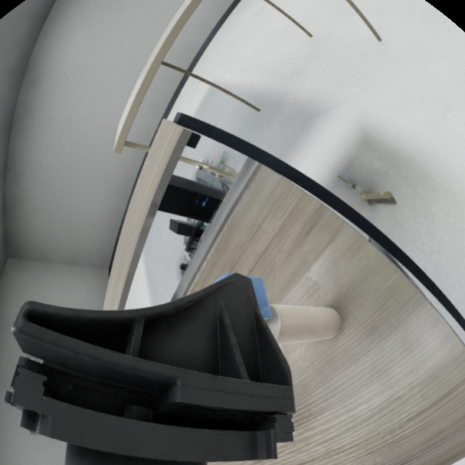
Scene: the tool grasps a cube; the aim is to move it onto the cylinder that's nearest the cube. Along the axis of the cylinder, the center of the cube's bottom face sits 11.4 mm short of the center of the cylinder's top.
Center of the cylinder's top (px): (264, 324)
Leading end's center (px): (252, 305)
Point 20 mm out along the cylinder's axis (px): (242, 325)
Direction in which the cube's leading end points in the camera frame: [0.82, 0.08, 0.57]
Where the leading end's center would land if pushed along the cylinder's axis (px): (264, 305)
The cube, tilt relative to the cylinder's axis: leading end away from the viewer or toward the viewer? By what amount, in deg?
Toward, 1°
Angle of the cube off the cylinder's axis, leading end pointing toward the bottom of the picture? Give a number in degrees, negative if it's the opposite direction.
0
